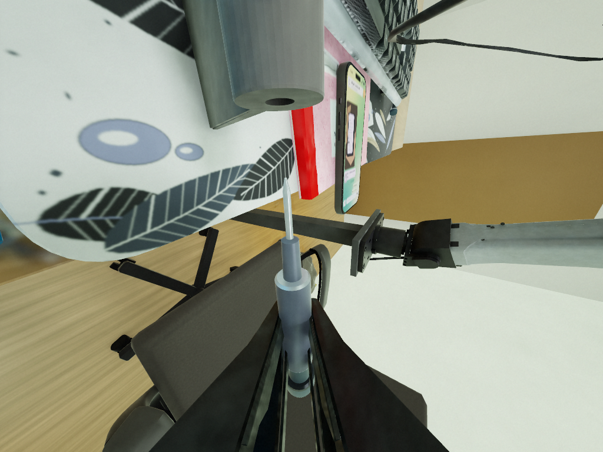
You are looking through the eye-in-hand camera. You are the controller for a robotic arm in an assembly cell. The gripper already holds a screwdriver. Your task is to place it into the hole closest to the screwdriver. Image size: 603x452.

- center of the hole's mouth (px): (279, 102)
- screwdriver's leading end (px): (285, 177)
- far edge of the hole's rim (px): (280, 105)
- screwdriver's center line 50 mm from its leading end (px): (294, 303)
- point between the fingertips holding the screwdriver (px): (295, 310)
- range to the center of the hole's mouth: 5.8 cm
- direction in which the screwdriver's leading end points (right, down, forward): [-0.04, -0.91, -0.41]
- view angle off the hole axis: 78°
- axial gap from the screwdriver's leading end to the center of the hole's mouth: 19.1 mm
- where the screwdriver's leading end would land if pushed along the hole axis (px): (278, 100)
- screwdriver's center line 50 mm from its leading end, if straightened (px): (296, 306)
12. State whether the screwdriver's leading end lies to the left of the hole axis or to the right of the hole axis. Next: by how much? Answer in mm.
left, 0.2 mm
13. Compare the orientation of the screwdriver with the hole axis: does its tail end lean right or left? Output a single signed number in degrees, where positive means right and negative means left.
-1
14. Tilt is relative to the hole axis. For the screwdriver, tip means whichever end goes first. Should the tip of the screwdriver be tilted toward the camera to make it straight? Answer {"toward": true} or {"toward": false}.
{"toward": false}
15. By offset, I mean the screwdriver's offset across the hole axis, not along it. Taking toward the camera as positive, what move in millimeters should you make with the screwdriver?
-1.7 mm
